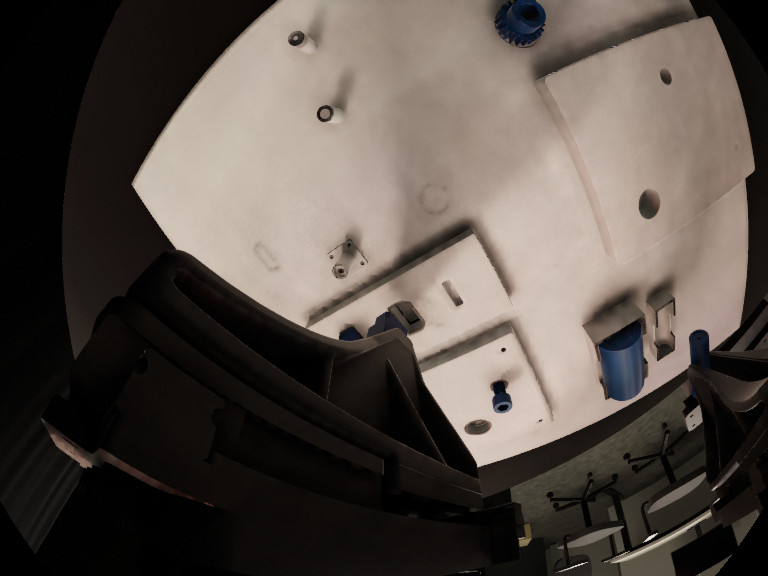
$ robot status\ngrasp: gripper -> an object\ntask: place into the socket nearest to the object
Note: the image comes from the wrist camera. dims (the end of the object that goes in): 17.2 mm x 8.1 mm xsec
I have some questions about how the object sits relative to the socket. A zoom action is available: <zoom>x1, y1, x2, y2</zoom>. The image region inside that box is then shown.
<zoom>350, 260, 460, 370</zoom>
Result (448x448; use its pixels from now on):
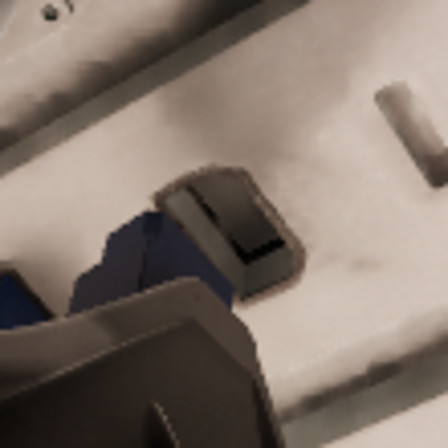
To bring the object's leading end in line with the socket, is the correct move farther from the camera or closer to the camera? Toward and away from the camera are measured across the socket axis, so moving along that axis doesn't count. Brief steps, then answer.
Leading end at (174, 265), socket at (235, 235)
Gap along the axis ≈ 13.7 mm
Pushed straight in, it lands at (184, 206)
Its miss has a component of 22.2 px closer to the camera
Scale that way ≈ 6.08 px/mm
Offset = 22.2 / 6.08 = 3.7 mm
Final answer: farther
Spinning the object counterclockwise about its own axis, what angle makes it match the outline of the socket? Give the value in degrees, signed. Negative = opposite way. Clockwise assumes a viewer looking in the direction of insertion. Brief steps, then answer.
Across its leading end, its midline runs from (131, 219) to (216, 308)
Matched to the socket, that would run from (136, 216) to (211, 311)
So it's rolled about 5° counterclockwise
Final answer: -5
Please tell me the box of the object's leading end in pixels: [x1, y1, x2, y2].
[106, 203, 241, 322]
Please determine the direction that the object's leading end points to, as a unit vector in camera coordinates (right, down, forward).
[0.11, -0.48, 0.87]
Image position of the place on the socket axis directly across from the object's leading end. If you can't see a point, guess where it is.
(230, 295)
